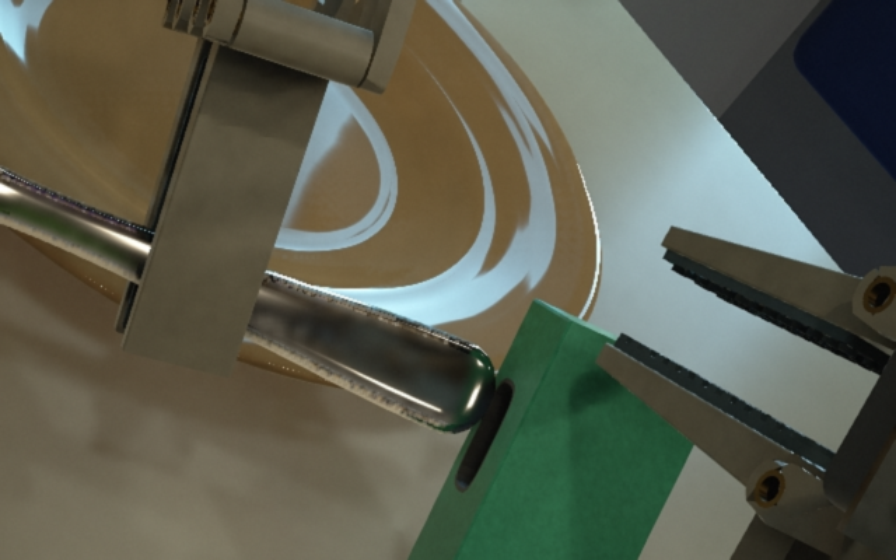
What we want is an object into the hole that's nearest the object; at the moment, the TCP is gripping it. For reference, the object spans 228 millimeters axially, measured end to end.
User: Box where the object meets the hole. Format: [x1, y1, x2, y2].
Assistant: [200, 170, 590, 560]
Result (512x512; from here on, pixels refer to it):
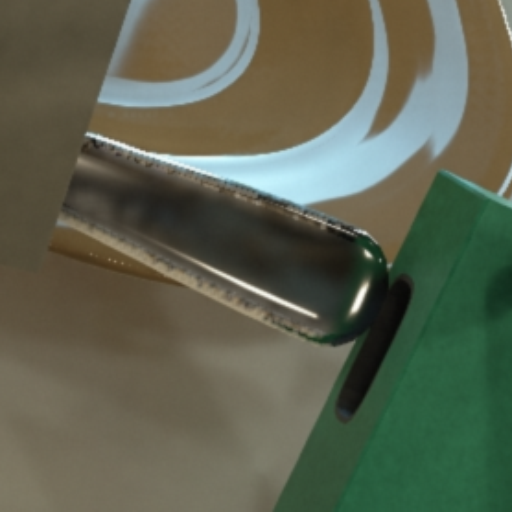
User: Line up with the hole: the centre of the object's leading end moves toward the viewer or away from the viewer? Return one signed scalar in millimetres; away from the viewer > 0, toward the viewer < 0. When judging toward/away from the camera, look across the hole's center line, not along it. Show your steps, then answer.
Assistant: Leading end at [378, 304], hole at [374, 348]
Gap along the axis ≈ 0.9 mm
Pushed straight in, it lands at [383, 306]
Its miss has a component of 7.9 px away from the viewer
Scale that way ≈ 2.57 px/mm
Offset = 7.9 / 2.57 = 3.1 mm
=> -3.1
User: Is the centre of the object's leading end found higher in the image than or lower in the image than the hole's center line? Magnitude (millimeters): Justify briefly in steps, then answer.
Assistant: Leading end at [378, 304], hole at [374, 348]
Gap along the axis ≈ 0.9 mm
Pushed straight in, it lands at [383, 306]
Its miss has a component of 42.7 px toward the top of the picture
Scale that way ≈ 6.5 px/mm
Offset = 42.7 / 6.5 = 6.6 mm
=> 6.6 mm higher
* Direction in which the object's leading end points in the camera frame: [0.86, 0.39, 0.33]
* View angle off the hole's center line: 67°
